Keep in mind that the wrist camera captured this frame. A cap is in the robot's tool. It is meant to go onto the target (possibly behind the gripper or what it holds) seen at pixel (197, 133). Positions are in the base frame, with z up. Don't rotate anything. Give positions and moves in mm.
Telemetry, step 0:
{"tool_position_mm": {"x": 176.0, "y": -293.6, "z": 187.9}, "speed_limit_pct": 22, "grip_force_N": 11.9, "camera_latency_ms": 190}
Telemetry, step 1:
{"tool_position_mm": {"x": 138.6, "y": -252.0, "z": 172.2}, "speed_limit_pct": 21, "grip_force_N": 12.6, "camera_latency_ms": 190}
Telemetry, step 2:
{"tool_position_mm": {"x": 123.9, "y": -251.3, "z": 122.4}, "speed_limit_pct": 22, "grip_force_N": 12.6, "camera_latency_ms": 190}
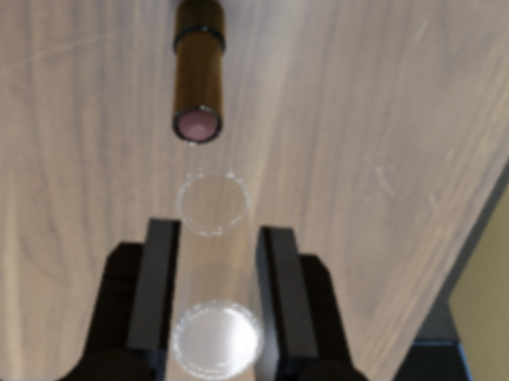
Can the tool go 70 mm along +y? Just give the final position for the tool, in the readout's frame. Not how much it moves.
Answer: {"x": 123.9, "y": -181.3, "z": 122.4}
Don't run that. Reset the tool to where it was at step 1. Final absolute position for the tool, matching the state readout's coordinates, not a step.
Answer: {"x": 138.6, "y": -252.0, "z": 172.2}
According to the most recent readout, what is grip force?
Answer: 12.6 N
